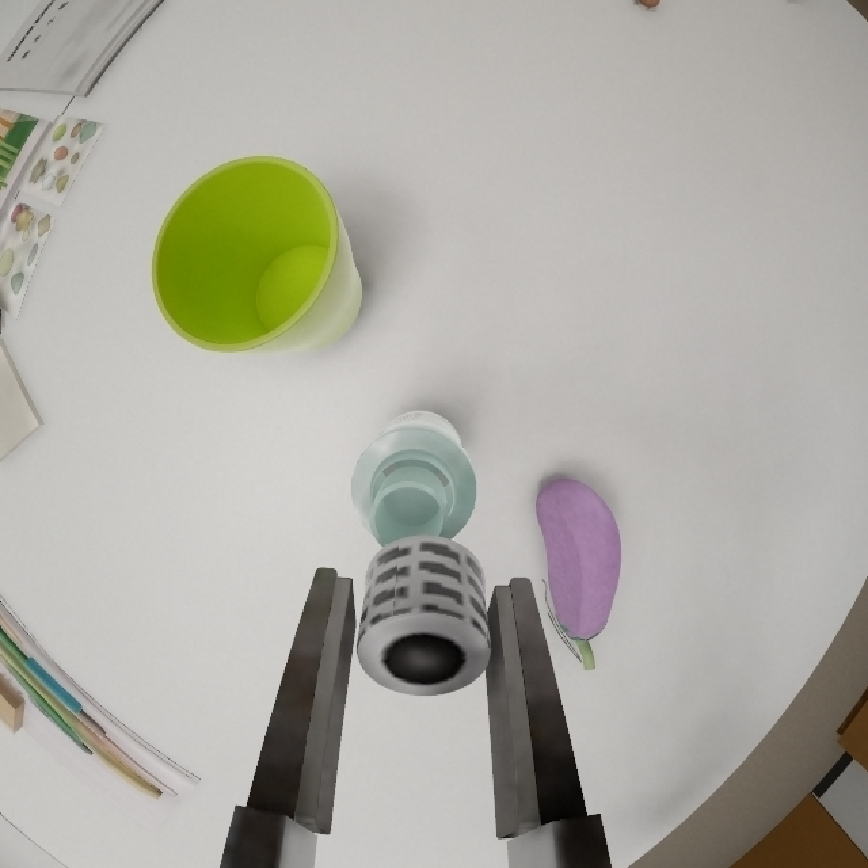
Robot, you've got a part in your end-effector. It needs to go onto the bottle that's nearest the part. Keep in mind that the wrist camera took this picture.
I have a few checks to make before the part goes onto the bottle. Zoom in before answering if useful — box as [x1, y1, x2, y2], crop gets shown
[290, 320, 570, 600]
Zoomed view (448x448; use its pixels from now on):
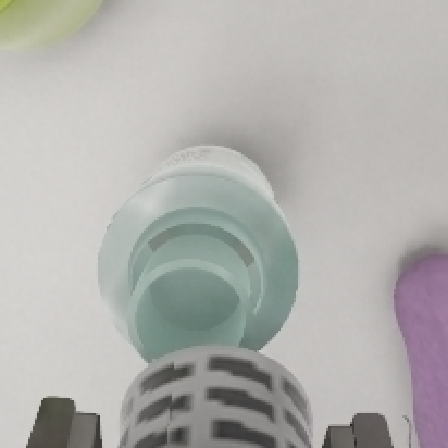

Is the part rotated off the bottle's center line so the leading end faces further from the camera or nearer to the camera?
Nearer

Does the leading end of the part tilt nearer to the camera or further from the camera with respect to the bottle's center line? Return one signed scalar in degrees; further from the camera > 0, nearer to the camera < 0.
-13.7

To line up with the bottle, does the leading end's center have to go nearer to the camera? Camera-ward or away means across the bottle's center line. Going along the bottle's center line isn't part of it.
Yes

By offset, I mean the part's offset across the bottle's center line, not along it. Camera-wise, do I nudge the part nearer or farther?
nearer

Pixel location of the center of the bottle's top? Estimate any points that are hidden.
[190, 321]

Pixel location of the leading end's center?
[216, 423]

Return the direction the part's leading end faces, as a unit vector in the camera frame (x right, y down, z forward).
[0.00, -0.34, 0.94]

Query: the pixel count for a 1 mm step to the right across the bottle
6.4

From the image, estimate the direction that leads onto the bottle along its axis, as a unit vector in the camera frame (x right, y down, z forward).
[-0.01, -0.11, 0.99]

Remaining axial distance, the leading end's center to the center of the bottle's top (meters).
0.0135 m

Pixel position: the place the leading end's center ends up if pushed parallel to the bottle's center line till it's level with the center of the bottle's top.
[216, 387]

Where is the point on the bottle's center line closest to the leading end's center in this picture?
[185, 350]
